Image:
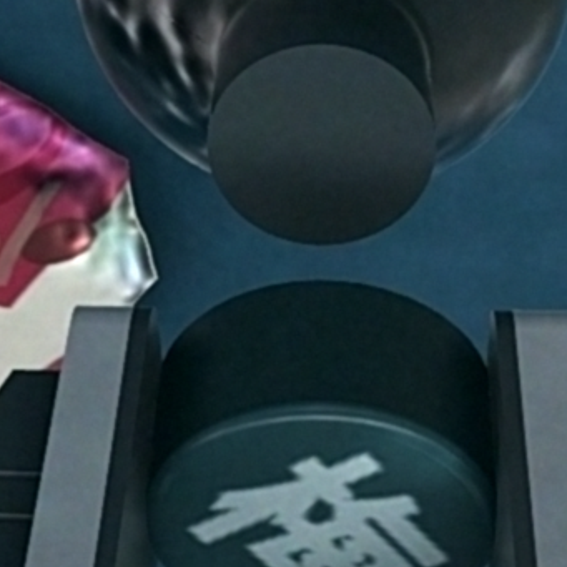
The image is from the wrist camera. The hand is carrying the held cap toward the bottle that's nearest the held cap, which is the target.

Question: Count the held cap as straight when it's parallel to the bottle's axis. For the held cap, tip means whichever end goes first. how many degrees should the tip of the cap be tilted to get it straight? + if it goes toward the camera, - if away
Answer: -11.7°

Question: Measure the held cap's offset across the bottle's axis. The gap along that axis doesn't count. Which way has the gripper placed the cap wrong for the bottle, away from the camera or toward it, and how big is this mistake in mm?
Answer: Away from the camera, 6 mm.

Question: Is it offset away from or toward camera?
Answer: Away
